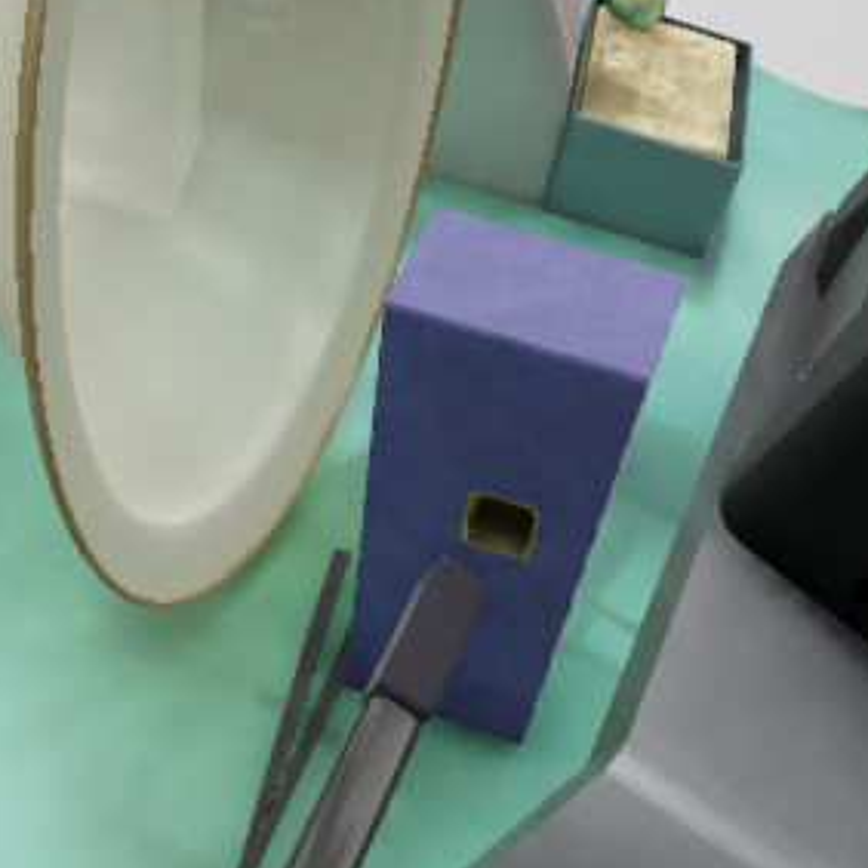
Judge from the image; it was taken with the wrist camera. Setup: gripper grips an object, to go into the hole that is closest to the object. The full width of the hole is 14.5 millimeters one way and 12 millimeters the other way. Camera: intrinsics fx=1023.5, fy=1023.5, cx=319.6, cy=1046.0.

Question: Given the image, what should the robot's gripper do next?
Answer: Twist the object 23° counterclockwise, as seen from its tail end. Shift the object 3.5 mm right and 3.8 mm away from the camera. Then push it straight in.

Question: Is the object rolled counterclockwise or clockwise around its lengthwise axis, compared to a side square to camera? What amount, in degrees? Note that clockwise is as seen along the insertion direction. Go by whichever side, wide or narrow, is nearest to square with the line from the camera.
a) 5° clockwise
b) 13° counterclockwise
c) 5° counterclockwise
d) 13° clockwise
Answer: d
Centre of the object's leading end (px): (456, 582)
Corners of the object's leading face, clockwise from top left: (446, 549), (491, 584), (465, 612), (421, 579)
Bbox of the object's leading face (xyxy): [421, 549, 491, 612]
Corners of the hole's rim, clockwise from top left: (472, 491), (537, 511), (524, 557), (463, 538)
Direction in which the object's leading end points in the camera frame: [0.37, -0.85, 0.38]
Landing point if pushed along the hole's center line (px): (490, 504)
